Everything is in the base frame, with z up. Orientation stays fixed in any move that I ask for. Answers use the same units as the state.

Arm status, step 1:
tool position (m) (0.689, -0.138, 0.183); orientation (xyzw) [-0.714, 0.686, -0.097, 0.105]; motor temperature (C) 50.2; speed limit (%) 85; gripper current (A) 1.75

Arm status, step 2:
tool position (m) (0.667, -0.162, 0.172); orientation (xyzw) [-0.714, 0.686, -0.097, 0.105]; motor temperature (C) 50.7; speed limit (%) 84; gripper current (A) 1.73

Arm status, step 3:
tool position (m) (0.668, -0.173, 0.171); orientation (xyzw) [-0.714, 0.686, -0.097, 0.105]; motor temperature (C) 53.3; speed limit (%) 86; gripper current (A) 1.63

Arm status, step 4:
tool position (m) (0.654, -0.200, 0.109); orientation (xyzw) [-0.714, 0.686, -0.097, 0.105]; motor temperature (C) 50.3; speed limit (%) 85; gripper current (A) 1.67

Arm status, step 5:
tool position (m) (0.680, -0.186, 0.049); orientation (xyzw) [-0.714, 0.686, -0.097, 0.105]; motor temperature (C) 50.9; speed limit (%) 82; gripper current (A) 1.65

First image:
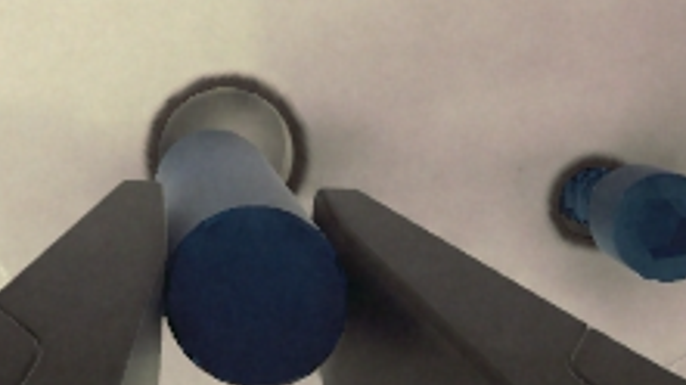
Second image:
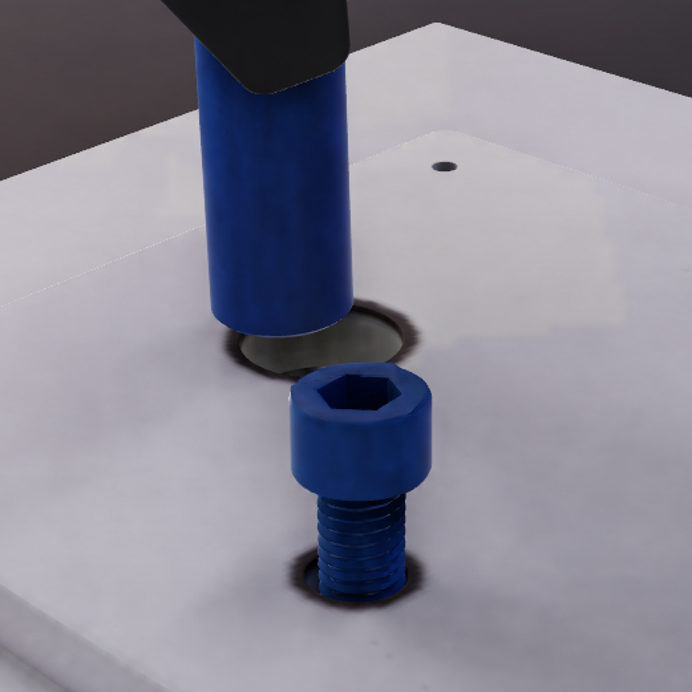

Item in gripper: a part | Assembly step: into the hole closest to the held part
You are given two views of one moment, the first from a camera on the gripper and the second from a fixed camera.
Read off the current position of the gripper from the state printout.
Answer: (0.680, -0.186, 0.049)
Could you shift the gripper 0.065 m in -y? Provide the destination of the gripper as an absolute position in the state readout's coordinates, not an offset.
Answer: (0.680, -0.251, 0.049)
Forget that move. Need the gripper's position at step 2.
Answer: (0.667, -0.162, 0.172)
